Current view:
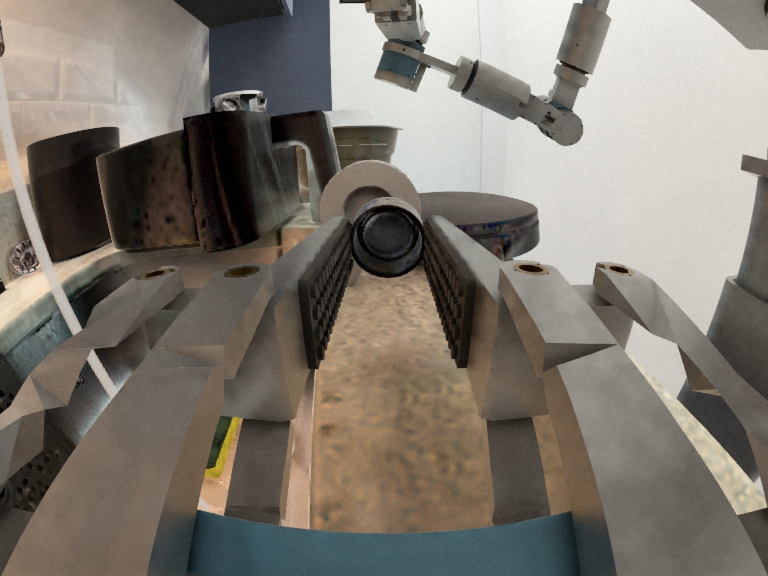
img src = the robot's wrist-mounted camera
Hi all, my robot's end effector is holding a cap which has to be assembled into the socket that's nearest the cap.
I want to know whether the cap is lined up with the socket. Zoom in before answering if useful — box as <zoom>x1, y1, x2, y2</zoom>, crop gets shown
<zoom>310, 130, 480, 300</zoom>
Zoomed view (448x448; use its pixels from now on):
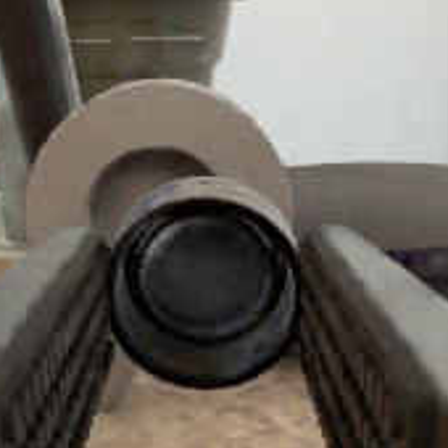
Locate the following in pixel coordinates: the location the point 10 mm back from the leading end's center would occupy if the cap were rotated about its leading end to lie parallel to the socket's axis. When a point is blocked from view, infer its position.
(205, 283)
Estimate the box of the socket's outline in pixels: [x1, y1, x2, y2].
[84, 146, 230, 287]
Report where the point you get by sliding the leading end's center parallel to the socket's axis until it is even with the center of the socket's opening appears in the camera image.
(204, 205)
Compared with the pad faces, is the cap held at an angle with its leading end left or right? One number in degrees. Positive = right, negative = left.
0
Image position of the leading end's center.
(205, 265)
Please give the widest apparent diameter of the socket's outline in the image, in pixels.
147 px
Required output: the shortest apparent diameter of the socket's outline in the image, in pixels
139 px
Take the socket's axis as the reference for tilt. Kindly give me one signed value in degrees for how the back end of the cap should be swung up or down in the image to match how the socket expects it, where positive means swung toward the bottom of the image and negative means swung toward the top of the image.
-4°
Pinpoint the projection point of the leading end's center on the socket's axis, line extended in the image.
(142, 282)
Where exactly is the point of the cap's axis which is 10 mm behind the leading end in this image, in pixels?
(204, 287)
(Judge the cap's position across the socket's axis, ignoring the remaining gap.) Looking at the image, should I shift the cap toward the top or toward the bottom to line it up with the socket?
Shift it toward the bottom of the image.
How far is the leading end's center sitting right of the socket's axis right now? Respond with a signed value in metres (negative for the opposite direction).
+0.0098
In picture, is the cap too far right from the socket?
Yes
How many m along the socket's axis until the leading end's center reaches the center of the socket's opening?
Unclear from nearly end-on: probably 0.0430 to 0.0630 m. A side view would settle it.
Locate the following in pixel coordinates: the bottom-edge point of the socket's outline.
(158, 288)
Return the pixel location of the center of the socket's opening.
(157, 218)
